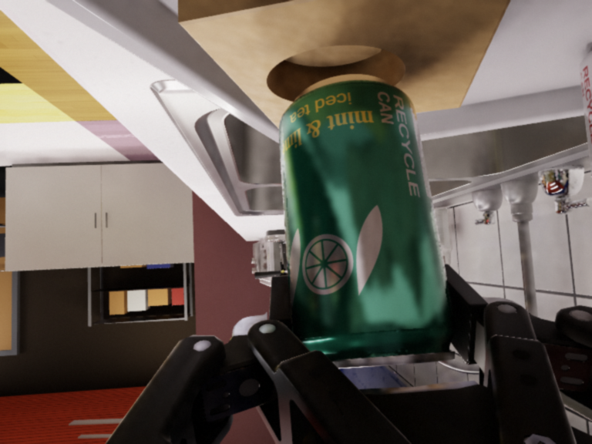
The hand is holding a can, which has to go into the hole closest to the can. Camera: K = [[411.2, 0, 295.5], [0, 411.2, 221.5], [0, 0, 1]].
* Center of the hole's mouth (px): [334, 79]
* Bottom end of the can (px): [343, 108]
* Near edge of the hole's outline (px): [332, 46]
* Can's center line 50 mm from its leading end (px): [357, 217]
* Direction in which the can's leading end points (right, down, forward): [-0.07, -0.95, 0.32]
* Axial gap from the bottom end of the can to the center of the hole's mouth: 13.0 mm
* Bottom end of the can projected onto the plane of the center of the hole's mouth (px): [341, 79]
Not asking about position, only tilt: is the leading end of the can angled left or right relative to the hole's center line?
Left
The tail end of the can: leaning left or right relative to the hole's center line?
Right
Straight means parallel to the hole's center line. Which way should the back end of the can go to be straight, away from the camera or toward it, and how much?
Away from the camera, 14 degrees.
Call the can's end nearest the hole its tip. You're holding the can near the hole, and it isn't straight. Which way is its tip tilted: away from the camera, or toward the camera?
away
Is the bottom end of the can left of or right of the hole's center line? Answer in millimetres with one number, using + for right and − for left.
3.0
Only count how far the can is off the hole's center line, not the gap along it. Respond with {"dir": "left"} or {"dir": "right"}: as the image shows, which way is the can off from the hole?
{"dir": "right"}
